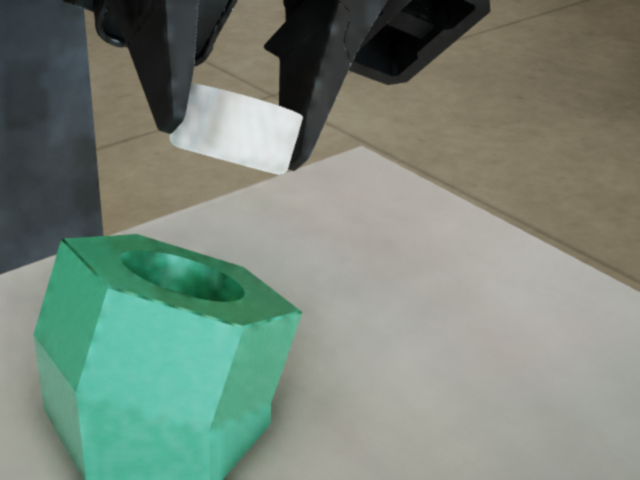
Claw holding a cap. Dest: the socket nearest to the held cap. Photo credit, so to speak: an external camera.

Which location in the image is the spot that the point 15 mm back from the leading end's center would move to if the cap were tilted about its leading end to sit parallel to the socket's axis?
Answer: (242, 114)

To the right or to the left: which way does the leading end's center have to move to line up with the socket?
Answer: left

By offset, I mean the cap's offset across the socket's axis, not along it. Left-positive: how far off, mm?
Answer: -2 mm

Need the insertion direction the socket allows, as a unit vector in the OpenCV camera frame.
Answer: [-0.32, 0.93, 0.19]

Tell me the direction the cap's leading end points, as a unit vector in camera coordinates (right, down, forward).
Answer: [-0.26, 0.96, 0.05]

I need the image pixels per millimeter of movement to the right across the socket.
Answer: 3.3

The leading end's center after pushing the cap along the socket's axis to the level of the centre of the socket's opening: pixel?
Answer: (192, 270)

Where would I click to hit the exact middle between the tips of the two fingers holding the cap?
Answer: (232, 143)

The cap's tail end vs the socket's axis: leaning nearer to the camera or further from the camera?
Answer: further

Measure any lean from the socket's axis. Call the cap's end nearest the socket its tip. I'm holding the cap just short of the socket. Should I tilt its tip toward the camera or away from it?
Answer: Away from the camera.

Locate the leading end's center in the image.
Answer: (228, 161)

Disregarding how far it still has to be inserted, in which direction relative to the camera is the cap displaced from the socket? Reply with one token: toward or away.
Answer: away

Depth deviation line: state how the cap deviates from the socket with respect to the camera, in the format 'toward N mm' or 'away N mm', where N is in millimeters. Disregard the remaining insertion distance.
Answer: away 8 mm

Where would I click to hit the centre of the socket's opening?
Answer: (184, 275)

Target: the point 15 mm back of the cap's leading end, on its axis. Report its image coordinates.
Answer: (240, 113)

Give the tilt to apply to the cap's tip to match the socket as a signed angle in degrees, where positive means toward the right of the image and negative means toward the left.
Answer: -3°
